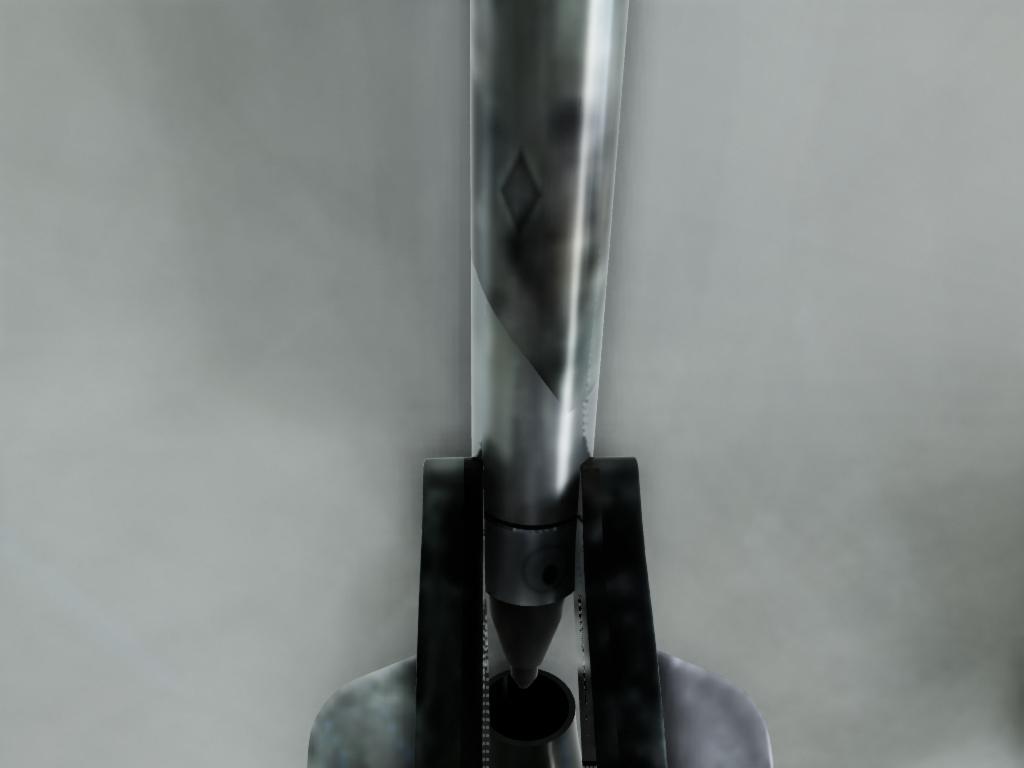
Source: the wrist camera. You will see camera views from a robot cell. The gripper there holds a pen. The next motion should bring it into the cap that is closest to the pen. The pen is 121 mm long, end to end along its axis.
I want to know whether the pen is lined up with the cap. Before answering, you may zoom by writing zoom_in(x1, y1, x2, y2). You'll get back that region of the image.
zoom_in(410, 448, 730, 768)
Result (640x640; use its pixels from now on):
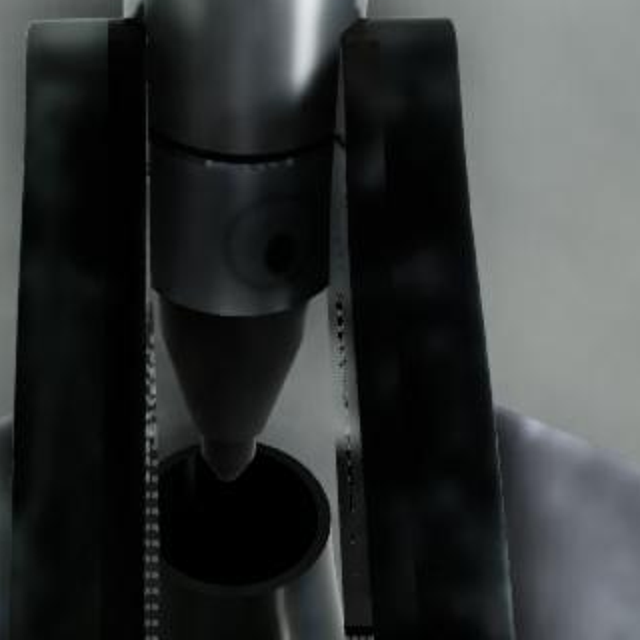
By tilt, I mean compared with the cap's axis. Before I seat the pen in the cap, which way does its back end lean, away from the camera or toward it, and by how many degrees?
Toward the camera, by 2 degrees.
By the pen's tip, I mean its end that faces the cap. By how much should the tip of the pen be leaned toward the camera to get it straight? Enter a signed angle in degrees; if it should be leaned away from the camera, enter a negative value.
2°
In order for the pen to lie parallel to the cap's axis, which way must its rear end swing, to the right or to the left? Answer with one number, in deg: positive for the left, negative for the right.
1
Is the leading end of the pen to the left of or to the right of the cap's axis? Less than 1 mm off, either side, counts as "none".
none
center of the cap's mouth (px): [231, 514]
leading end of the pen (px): [227, 475]
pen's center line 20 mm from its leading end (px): [234, 276]
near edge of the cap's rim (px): [230, 586]
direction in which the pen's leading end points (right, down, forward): [-0.02, 0.86, 0.50]
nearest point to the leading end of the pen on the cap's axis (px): [232, 450]
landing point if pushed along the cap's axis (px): [226, 540]
